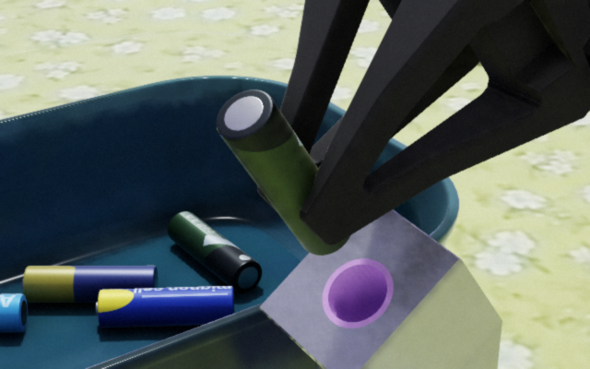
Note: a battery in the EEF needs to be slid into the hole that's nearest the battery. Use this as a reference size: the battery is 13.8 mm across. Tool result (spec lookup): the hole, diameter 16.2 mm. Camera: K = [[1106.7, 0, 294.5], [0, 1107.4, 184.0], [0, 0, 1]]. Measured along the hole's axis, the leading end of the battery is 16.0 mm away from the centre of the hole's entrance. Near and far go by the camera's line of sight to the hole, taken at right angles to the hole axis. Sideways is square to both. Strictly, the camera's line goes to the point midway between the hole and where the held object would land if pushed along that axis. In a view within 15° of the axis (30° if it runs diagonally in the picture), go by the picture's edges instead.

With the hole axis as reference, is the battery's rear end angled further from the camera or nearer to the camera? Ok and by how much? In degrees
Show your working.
Leading end at [329, 235]
50 mm back along its center line: [244, 114]
If it were straight, that would be at [239, 128]
The difference has a component of 7.6 px further from the camera
At about 3.31 px/mm, that's 7.6 / 3.31 = 2.3 mm
Its rear end leans asin(2.3 / 50) = 3° that way, so its leading end points nearer to the camera
=> 3° further
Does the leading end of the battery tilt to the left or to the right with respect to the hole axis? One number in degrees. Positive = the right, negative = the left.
-3
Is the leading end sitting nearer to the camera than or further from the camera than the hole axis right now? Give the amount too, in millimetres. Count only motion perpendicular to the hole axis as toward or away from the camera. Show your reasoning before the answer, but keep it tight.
Leading end at [329, 235], hole at [357, 292]
Gap along the axis ≈ 16.0 mm
Pushed straight in, it lands at [353, 264]
Its miss has a component of 24.3 px further from the camera
Scale that way ≈ 3.2 px/mm
Offset = 24.3 / 3.2 = 7.6 mm
=> 7.6 mm further
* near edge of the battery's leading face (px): [342, 250]
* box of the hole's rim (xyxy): [328, 264, 387, 322]
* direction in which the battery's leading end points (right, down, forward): [0.39, 0.56, 0.73]
